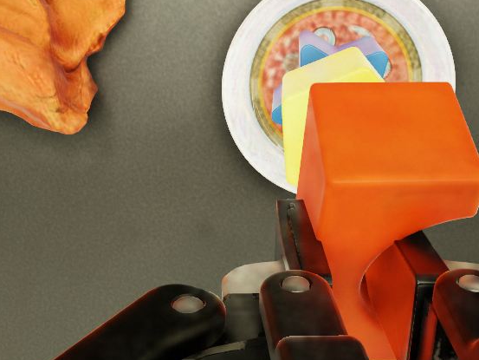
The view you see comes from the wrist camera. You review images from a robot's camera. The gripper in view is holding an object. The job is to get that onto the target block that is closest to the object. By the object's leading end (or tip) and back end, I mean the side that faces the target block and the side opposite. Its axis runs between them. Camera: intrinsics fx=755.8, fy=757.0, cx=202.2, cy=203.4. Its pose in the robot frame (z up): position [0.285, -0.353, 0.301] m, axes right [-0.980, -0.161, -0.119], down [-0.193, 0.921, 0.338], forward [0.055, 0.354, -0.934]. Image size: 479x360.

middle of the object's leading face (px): [359, 184]
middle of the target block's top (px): [345, 139]
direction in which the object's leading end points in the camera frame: [-0.01, -0.72, 0.69]
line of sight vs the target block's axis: 15 deg
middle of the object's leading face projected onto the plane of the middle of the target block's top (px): [347, 136]
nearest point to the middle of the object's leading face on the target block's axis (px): [356, 187]
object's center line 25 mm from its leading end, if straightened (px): [368, 223]
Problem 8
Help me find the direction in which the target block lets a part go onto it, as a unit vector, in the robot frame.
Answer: [0.00, 0.00, -1.00]
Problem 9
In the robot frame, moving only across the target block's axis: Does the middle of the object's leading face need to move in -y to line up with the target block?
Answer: no
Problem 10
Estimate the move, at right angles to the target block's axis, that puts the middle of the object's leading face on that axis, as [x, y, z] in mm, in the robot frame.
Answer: [0.4, 0.7, 0.0]
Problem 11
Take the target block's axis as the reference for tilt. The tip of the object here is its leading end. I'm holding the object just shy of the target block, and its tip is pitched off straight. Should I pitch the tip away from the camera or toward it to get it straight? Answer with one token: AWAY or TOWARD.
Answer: AWAY
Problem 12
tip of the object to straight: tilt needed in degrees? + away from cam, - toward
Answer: +27°
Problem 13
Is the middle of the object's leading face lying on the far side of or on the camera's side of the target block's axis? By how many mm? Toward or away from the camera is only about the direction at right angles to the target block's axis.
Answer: camera's side, 0.5 mm
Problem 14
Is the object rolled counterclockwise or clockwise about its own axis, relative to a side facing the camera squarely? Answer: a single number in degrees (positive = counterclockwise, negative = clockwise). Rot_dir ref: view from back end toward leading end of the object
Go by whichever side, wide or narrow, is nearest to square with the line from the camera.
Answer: -17
